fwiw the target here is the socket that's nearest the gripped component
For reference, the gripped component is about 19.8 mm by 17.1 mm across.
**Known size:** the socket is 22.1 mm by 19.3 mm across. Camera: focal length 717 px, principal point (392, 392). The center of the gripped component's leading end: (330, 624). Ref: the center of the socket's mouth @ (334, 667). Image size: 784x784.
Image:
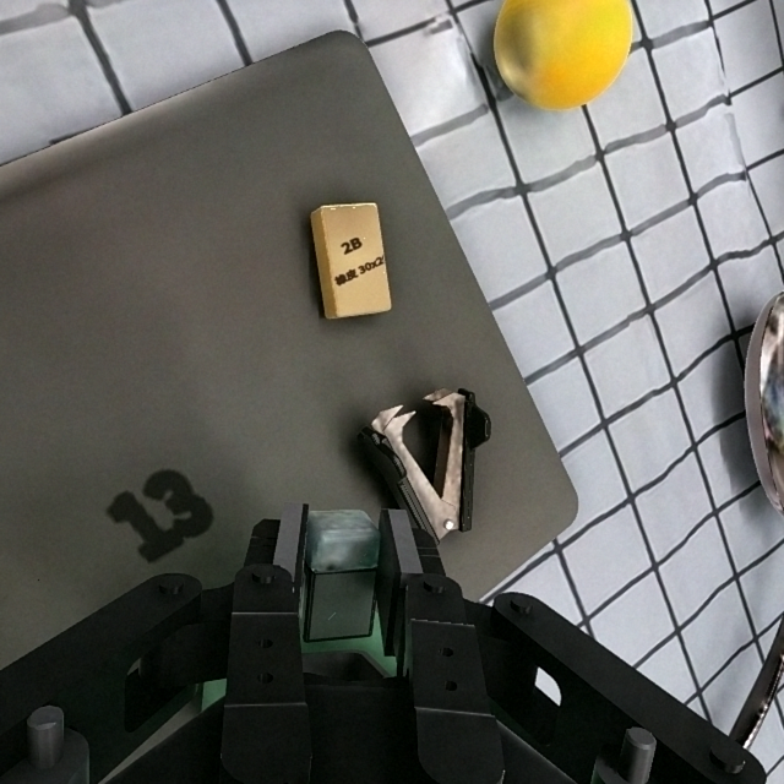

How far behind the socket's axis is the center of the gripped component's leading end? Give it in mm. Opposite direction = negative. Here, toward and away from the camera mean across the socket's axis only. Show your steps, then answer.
Leading end at (330, 624), socket at (334, 667)
Gap along the axis ≈ 9.5 mm
Pushed straight in, it lands at (327, 658)
Its miss has a component of 8.7 px away from the viewer
Scale that way ≈ 1.37 px/mm
Offset = 8.7 / 1.37 = 6.4 mm
Answer: 6.4
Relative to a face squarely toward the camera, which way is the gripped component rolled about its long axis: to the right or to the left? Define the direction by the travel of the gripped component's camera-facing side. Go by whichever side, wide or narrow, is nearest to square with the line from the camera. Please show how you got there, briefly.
Across its leading end, its midline runs from (296, 627) to (364, 621)
Square to the camera, that would run from (296, 621) to (365, 628)
So it's rolled about 18° to the right
Answer: Right
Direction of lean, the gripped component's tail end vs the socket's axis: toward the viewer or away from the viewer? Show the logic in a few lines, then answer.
If it were straight, the gripped component would be seen about 72° from end-on
It's seen about 58° from end-on
Its tail end leans 72 - 58 = 14° toward the viewer, so its leading end points away from the viewer
Answer: Toward
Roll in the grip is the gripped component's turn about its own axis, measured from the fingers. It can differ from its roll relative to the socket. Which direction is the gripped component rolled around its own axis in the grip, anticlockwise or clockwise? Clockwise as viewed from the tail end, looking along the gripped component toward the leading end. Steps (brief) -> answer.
Across its leading end, its midline runs from (296, 627) to (364, 621)
Square in the fingers, that would run from (295, 622) to (365, 626)
So it's rolled about 15° anticlockwise
Answer: Anticlockwise
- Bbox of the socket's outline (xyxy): [286, 651, 385, 685]
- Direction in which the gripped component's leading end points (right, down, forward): [-0.12, 0.97, 0.23]
